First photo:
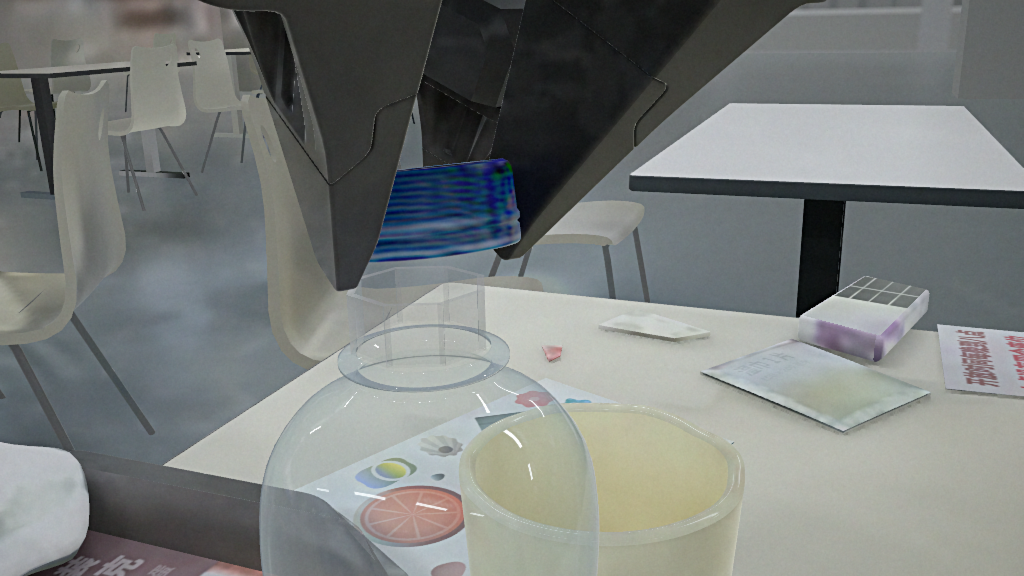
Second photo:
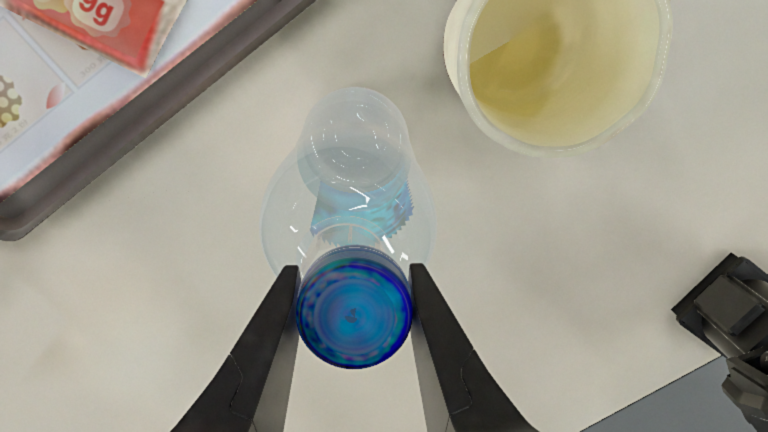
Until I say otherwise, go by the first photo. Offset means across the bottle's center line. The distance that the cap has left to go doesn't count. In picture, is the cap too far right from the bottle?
Yes
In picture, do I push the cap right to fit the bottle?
No
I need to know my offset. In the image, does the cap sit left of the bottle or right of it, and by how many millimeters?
Right of it, 4 mm
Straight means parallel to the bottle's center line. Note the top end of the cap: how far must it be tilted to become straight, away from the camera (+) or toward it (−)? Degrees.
-9°
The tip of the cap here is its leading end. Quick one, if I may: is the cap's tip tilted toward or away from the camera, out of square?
Toward
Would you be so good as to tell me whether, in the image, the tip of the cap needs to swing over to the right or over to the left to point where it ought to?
It needs to swing 4° over to the left.
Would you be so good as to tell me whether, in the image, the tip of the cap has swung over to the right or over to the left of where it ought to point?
It has swung 4° over to the right.
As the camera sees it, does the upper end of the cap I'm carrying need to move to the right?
Yes
